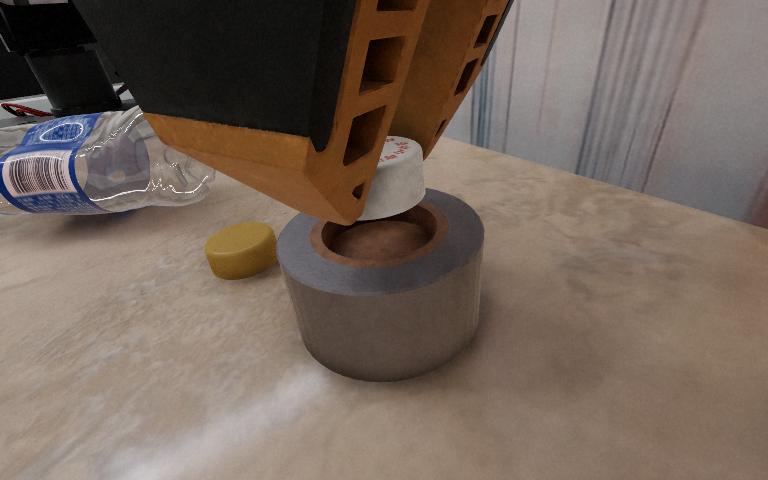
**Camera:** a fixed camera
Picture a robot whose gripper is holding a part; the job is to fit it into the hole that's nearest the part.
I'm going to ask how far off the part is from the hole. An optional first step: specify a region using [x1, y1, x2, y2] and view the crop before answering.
[230, 90, 480, 340]
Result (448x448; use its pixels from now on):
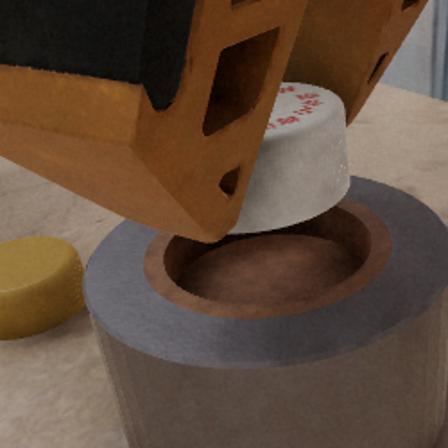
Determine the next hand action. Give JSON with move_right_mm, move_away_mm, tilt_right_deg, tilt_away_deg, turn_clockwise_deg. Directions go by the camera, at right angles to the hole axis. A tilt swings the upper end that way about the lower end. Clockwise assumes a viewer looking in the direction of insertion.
{"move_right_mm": 1.1, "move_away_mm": -1.1, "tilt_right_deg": 1, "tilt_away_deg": -1, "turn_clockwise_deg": 0}
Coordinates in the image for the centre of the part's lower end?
(253, 188)
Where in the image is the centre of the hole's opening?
(266, 244)
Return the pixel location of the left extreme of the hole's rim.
(163, 256)
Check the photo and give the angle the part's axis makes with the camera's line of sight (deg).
67°
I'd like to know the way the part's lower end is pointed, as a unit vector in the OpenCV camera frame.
[0.11, 0.85, 0.51]
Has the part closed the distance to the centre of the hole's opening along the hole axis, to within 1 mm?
no
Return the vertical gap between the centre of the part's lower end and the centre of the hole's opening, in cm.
0.97 cm
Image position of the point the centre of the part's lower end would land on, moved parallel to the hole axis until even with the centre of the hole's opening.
(259, 241)
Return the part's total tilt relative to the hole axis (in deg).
2°
